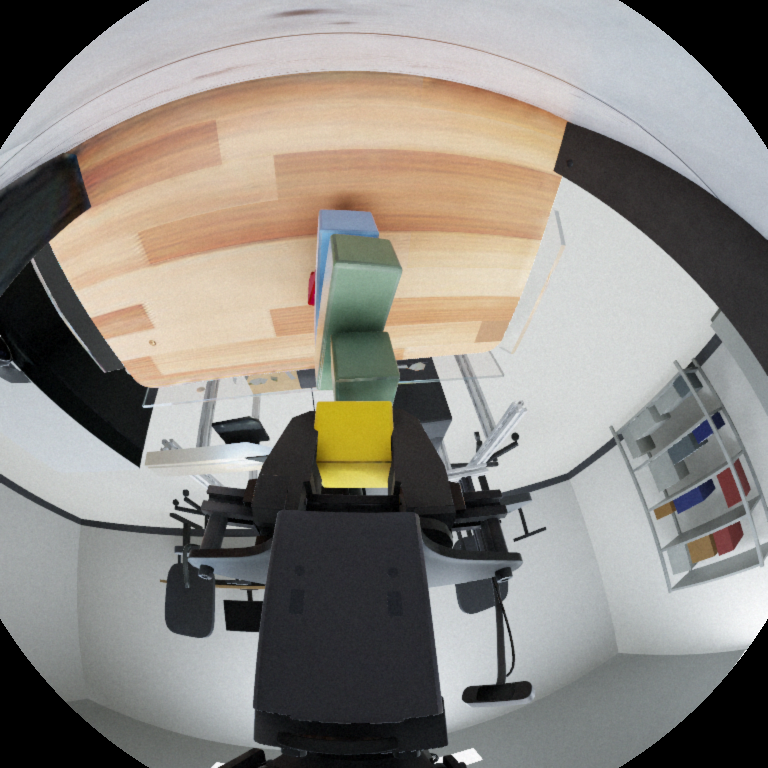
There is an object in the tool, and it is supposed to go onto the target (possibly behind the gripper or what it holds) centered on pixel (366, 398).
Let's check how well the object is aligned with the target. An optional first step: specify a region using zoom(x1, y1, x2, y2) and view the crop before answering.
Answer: zoom(270, 340, 440, 510)
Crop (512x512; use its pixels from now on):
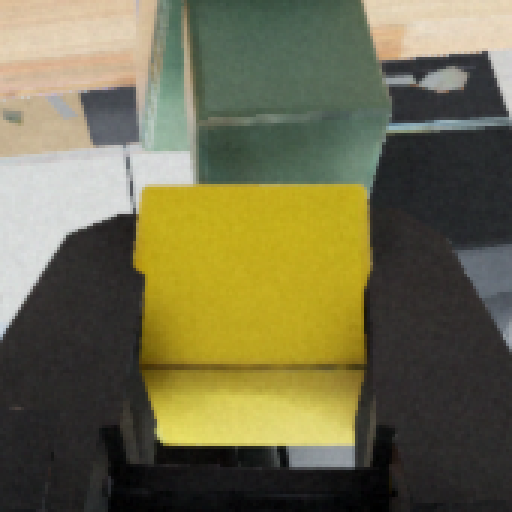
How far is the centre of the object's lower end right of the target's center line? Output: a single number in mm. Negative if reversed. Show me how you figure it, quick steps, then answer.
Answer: Leading end at (258, 238), target at (289, 175)
Gap along the axis ≈ 12.4 mm
Pushed straight on, it lands at (248, 167)
Its miss has a component of 39.3 px left
Scale that way ≈ 6.6 px/mm
Offset = 39.3 / 6.6 = 6.0 mm
Answer: -6.0
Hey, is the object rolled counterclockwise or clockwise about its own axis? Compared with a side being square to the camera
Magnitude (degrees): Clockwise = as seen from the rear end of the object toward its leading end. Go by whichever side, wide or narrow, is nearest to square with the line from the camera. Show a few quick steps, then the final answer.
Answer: Across its leading end, its midline runs from (154, 238) to (363, 238)
Square to the camera, that would run from (153, 235) to (362, 241)
So it's rolled about 3° counterclockwise
Answer: Counterclockwise, 3°
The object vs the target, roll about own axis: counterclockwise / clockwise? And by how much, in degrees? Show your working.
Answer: Across its leading end, its midline runs from (154, 238) to (363, 238)
Matched to the target, that would run from (153, 234) to (362, 242)
So it's rolled about 5° counterclockwise
Answer: Counterclockwise, 5°
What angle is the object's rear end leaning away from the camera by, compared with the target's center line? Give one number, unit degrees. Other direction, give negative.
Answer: -1
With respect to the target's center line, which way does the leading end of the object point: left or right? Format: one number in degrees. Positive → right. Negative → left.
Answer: 8
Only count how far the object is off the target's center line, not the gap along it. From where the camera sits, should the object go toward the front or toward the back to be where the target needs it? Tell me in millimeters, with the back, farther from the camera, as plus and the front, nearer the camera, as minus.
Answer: +3.7 mm
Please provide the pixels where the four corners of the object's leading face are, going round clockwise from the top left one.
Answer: (139, 180), (369, 180), (358, 286), (167, 286)
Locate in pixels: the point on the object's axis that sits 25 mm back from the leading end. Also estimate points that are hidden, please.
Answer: (255, 403)
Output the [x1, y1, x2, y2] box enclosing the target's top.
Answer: [195, 109, 395, 233]
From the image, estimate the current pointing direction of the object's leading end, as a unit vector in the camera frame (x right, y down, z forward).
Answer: [-0.03, -0.79, 0.61]
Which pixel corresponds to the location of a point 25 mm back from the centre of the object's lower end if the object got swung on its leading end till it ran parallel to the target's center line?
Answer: (282, 403)
